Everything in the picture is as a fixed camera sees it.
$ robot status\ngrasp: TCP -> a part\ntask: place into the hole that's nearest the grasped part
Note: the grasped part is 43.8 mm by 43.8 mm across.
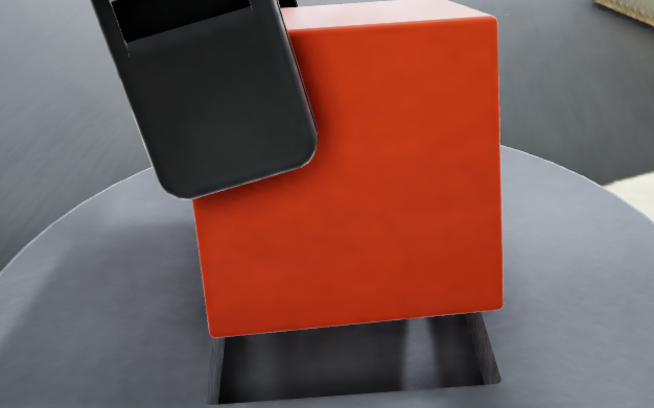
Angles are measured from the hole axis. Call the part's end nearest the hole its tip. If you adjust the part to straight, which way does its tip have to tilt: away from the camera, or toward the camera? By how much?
Away from the camera, 15 degrees
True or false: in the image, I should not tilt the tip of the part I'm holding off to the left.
False
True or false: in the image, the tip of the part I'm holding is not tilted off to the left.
True
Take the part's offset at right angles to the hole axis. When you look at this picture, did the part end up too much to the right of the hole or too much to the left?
right
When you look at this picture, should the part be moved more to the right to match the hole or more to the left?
left
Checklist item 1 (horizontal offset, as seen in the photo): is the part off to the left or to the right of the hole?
Right
